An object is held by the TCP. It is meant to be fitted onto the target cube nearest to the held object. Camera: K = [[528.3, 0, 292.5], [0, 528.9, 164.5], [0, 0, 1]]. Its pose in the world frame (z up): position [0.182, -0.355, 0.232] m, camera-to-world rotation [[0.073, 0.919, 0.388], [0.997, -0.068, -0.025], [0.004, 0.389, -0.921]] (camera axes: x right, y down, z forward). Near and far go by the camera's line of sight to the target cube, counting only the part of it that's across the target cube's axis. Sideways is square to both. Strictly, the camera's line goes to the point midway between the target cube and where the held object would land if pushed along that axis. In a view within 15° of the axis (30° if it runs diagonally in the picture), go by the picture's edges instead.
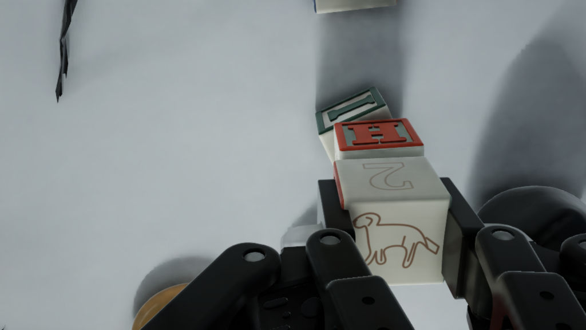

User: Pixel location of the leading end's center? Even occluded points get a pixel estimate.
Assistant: (378, 197)
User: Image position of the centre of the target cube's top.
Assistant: (382, 187)
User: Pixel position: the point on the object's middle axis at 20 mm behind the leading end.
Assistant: (389, 226)
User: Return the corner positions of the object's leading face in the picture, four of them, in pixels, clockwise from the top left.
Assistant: (332, 158), (426, 155), (421, 233), (333, 237)
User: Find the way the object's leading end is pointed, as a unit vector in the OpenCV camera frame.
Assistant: [-0.02, -0.38, 0.92]
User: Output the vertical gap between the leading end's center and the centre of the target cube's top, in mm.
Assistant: 9.2
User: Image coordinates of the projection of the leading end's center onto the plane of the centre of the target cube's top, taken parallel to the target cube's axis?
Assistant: (374, 185)
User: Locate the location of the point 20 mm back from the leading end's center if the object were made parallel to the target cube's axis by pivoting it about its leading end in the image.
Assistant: (388, 226)
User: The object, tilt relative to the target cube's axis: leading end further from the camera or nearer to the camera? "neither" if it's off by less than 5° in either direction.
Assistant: neither
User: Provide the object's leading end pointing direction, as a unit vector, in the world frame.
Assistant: [0.01, -0.01, -1.00]
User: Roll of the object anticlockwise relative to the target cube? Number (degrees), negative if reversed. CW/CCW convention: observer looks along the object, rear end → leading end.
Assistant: -2
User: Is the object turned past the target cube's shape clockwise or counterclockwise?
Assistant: clockwise
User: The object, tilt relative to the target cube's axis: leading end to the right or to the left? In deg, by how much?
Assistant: 1° left
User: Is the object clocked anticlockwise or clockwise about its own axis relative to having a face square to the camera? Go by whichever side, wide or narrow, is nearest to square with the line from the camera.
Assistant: Clockwise
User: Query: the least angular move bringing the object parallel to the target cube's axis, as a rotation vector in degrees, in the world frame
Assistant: [1, 0, 0]
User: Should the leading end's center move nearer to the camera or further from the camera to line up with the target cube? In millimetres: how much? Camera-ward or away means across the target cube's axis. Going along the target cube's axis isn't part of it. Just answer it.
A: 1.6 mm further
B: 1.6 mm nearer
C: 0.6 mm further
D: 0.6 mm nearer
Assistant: A
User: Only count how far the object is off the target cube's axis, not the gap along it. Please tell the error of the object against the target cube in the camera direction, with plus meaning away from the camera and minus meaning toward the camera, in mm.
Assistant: -1.6 mm
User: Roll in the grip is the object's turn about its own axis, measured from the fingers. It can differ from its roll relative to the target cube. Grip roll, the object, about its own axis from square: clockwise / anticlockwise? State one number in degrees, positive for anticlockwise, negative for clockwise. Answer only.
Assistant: 1
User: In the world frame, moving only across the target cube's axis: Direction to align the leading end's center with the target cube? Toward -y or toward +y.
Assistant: +y
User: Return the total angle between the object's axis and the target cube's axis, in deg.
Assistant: 1
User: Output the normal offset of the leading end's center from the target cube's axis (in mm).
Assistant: 2.9
